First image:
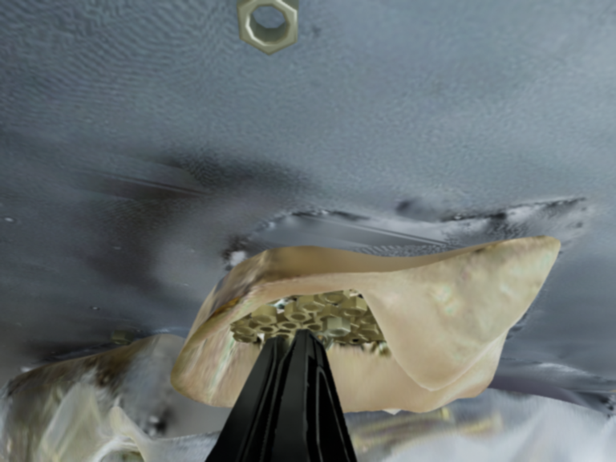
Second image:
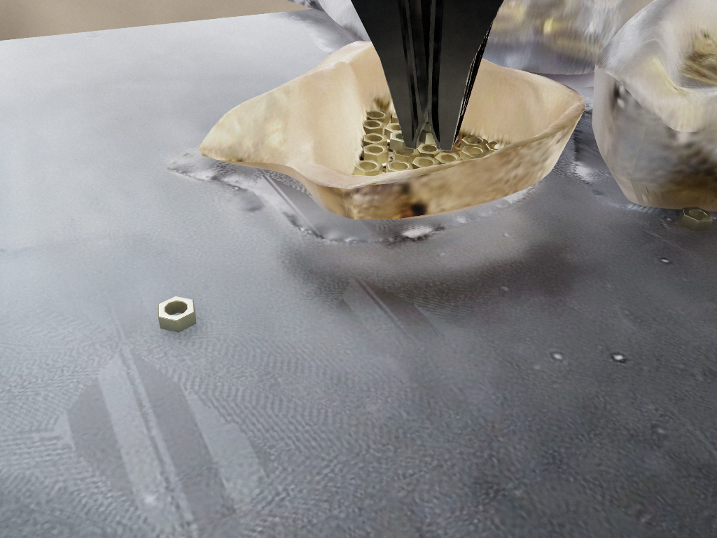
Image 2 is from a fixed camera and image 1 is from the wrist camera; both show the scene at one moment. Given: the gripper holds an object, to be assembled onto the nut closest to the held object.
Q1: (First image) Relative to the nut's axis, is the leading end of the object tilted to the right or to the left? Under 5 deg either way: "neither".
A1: neither
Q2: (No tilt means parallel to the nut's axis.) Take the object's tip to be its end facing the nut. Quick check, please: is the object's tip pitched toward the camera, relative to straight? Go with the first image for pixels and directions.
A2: No
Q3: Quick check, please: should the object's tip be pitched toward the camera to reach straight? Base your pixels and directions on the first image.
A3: Yes
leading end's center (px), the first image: (296, 342)
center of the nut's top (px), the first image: (298, 317)
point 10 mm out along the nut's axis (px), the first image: (297, 348)
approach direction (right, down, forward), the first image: [0.02, -0.83, 0.55]
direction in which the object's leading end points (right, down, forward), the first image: [0.02, -0.80, 0.60]
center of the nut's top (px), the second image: (425, 161)
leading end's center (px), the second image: (428, 138)
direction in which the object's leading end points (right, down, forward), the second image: [0.00, 0.78, 0.63]
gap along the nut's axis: 8 mm
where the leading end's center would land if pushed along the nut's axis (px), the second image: (426, 162)
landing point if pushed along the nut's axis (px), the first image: (297, 317)
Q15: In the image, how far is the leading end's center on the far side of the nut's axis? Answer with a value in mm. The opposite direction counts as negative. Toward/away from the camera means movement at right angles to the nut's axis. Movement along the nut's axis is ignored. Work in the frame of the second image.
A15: 0
